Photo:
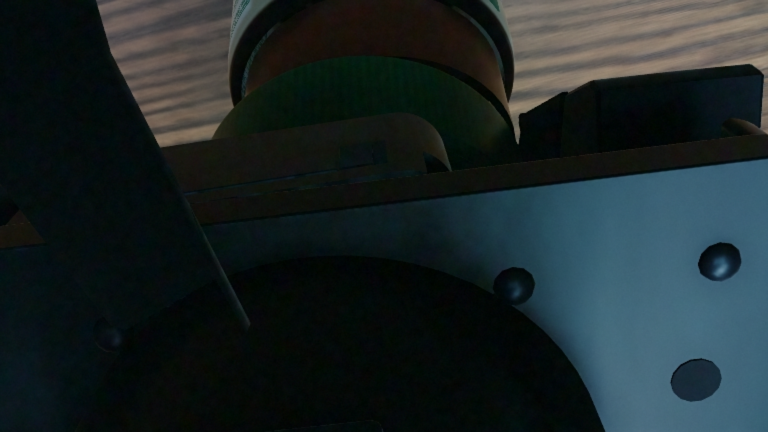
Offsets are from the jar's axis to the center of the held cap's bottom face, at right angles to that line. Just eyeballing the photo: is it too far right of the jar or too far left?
It's too far left.
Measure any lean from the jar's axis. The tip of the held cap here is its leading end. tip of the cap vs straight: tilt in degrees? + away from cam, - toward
+12°
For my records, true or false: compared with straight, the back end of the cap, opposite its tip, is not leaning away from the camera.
True
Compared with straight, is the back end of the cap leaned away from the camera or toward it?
Toward the camera
